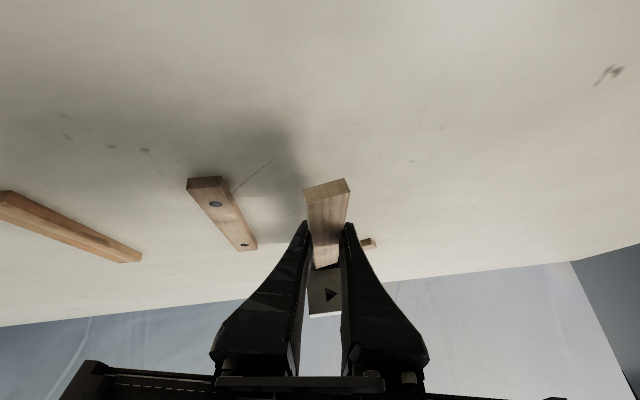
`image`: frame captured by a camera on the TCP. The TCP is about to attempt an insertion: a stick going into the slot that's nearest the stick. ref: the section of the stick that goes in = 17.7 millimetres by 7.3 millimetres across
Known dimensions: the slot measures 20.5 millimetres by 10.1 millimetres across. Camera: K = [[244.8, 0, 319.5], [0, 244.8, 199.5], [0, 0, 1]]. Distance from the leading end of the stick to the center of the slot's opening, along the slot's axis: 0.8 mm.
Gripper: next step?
Turn the stick 11 degrees clockwise, as seen from its back end. Then slide it straight in.
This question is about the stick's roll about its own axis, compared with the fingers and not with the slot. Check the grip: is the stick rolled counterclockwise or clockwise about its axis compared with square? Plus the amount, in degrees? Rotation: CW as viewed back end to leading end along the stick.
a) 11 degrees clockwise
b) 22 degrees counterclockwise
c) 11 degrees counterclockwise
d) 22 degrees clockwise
b
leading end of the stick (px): x=325, y=261
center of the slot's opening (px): x=325, y=261
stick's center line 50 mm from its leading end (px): x=325, y=240
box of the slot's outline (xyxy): [312, 253, 339, 269]
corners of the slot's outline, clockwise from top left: x=312, y=256, x=337, y=253, x=339, y=266, x=313, y=269
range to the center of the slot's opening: 19.8 cm
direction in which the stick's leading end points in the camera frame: [0.01, 0.47, 0.88]
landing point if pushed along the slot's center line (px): x=325, y=261
